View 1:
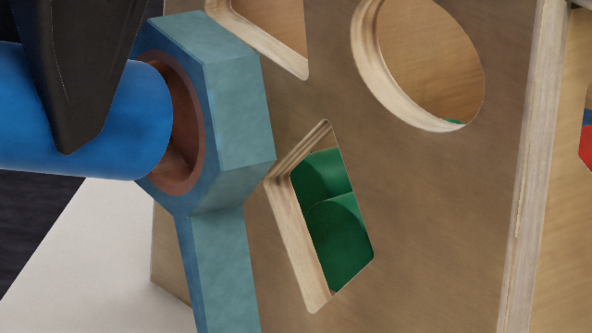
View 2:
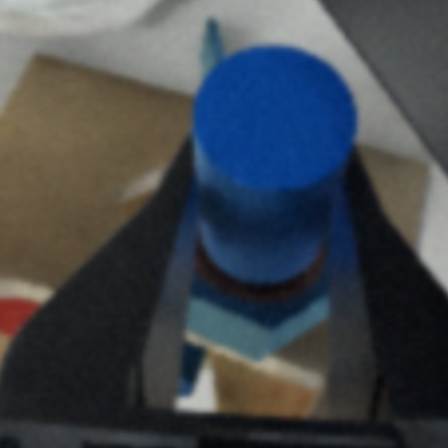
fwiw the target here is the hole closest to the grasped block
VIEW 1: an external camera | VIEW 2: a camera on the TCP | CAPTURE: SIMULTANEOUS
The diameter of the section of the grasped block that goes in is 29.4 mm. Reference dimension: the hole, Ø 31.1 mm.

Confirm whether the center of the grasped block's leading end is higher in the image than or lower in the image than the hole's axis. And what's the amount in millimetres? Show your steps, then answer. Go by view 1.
Leading end at [132, 121], hole at [164, 122]
Gap along the axis ≈ 8.7 mm
Pushed straight in, it lands at [162, 115]
Its miss has a component of 7.8 px toward the top of the picture
Scale that way ≈ 4.06 px/mm
Offset = 7.8 / 4.06 = 1.9 mm
So: Higher, 1.9 mm
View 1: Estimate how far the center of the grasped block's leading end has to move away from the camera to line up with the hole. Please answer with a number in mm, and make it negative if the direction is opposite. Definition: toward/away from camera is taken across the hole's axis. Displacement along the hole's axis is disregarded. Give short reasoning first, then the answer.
View 1: leading end at [132, 121], hole at [164, 122]
View 2: leading end at [262, 225], hole at [254, 238]
Let g be the gap along the axis, d the offset away from view 1's camera, and s the offset downward in view 1
s ≈ -1.9 mm
In view 1 it looks 7.4 mm out along the axis: 0.86 g + 0.51 d = 7.4
In view 2 it looks 0.7 mm across the axis (right is positive): 0.88 d - 0.48 s = 0.7
Solving: g = 8.7 mm, d = -0.2 mm
So: 0.2
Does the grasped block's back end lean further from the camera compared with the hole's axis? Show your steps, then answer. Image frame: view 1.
If it were straight, the grasped block would be seen about 60° from end-on
It's seen about 48° from end-on
Its back end leans 60 - 48 = 12° nearer to the camera, so its leading end points further from the camera
So: No
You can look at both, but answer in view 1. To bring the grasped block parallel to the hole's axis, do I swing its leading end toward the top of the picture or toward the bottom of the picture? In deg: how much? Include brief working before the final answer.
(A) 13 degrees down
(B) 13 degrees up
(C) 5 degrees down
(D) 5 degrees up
Leading end at [132, 121]
30 mm back along its center line: [37, 109]
If it were straight, that would be at [25, 142]
The difference has a component of 29.8 px toward the top of the picture
At about 4.25 px/mm, that's 29.8 / 4.25 = 7.0 mm
Its back end leans asin(7.0 / 30) = 13° that way, so its leading end points toward the bottom of the picture
So: B
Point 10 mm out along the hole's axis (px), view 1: [129, 129]
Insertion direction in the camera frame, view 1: [0.81, -0.18, 0.56]
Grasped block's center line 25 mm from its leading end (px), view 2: [267, 186]
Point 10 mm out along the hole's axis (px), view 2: [263, 215]
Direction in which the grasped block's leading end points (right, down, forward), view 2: [-0.06, 0.38, 0.92]
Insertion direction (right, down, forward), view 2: [-0.23, 0.61, 0.76]
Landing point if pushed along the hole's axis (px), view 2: [255, 245]
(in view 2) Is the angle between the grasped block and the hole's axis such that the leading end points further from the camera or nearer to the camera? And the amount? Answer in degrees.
Further, 18 degrees
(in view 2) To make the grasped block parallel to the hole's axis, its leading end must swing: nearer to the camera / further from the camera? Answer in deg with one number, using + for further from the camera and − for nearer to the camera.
-18
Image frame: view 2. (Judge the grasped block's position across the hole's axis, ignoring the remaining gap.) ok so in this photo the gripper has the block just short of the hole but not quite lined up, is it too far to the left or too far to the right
too far to the right
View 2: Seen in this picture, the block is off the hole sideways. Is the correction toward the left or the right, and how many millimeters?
Toward the left, 0.7 mm
